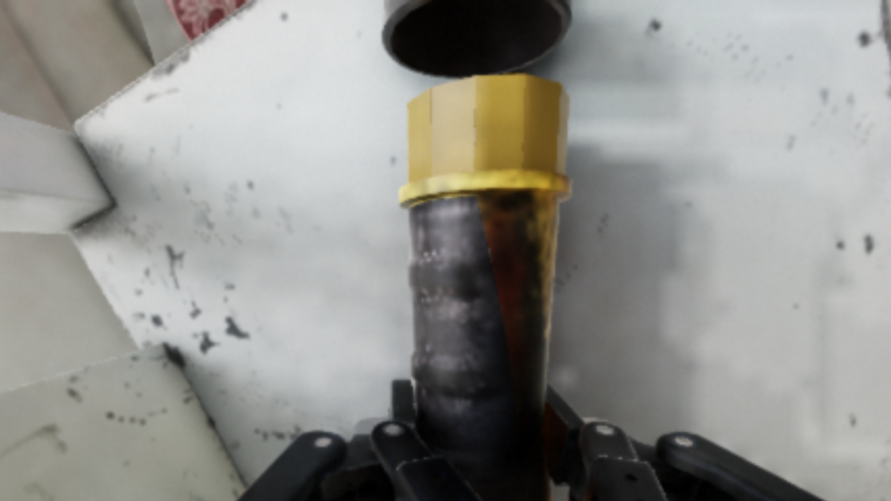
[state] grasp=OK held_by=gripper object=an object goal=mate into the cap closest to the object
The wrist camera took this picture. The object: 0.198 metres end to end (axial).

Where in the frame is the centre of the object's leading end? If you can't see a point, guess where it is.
x=484, y=107
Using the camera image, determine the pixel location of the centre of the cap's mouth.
x=473, y=40
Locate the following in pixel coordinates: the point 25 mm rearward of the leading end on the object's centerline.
x=482, y=199
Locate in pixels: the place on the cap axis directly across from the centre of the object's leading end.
x=471, y=109
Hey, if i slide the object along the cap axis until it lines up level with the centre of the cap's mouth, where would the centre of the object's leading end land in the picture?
x=486, y=38
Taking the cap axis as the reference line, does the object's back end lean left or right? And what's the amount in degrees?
1° right
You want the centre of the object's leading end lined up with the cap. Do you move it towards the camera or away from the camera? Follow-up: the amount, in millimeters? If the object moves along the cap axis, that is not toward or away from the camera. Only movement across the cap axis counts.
1 mm away
